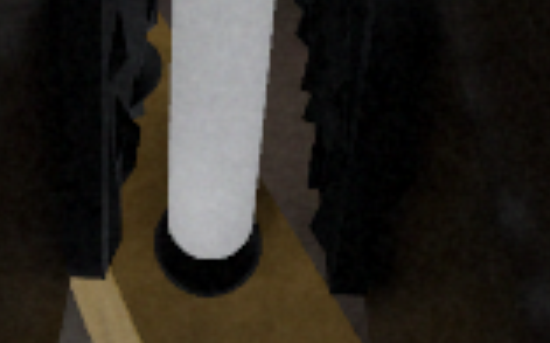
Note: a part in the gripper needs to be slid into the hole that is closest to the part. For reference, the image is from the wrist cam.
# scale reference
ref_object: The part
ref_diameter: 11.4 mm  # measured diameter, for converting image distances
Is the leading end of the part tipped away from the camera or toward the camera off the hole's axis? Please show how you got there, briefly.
Leading end at (210, 221)
30 mm back along its center line: (219, 67)
If it were straight, that would be at (219, 82)
The difference has a component of 15.1 px away from the camera
At about 7.25 px/mm, that's 15.1 / 7.25 = 2.1 mm
Its tail end leans asin(2.1 / 30) = 4° that way, so its leading end points toward the camera
Answer: toward
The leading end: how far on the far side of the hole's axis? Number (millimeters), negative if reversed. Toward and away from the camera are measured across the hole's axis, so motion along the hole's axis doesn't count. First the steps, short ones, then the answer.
Leading end at (210, 221), hole at (208, 240)
Gap along the axis ≈ 1.9 mm
Pushed straight in, it lands at (209, 228)
Its miss has a component of 11.9 px away from the camera
Scale that way ≈ 7.33 px/mm
Offset = 11.9 / 7.33 = 1.6 mm
Answer: 1.6
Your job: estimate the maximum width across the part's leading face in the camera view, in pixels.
85 px
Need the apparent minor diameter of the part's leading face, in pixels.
79 px
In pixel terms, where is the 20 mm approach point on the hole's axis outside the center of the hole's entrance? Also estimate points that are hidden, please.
(213, 154)
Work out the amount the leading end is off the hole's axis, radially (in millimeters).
1.6 mm
